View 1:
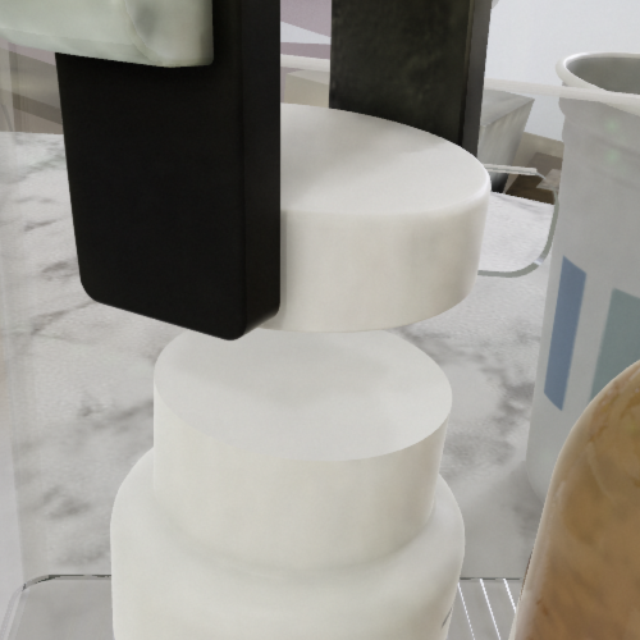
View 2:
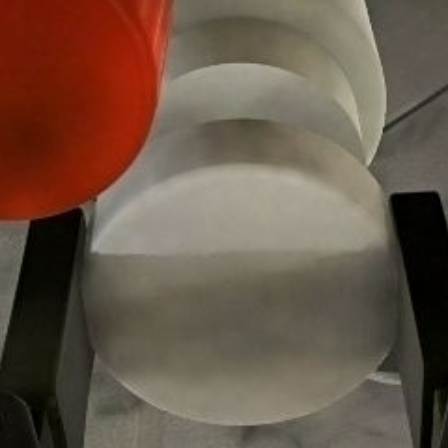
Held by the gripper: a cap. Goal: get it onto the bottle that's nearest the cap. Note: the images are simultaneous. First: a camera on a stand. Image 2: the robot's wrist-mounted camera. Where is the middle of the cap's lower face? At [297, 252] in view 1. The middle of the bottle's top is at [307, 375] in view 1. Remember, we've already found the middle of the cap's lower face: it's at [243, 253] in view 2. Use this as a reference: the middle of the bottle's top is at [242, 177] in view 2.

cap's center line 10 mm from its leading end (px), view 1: [303, 177]
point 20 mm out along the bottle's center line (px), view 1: [320, 238]
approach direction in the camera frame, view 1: [-0.13, 0.86, 0.49]
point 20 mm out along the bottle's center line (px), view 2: [243, 246]
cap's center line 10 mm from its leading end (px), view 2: [244, 292]
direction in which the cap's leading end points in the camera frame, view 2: [-0.07, -0.57, 0.82]
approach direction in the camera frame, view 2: [-0.07, -0.57, 0.82]
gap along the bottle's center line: 17.0 mm
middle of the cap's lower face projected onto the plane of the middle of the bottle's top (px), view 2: [242, 195]
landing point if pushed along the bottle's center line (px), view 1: [287, 367]
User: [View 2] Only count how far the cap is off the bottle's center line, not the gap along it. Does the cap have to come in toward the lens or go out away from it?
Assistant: in
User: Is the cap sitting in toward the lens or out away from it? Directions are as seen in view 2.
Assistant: out
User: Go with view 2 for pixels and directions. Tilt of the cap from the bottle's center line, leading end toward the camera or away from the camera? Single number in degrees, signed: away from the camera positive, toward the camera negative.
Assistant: 0
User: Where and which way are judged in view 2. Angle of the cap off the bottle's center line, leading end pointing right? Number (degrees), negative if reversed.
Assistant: 0
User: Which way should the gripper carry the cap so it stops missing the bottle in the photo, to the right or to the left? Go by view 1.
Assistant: It should carry it to the right.
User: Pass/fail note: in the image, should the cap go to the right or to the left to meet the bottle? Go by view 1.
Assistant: To the right
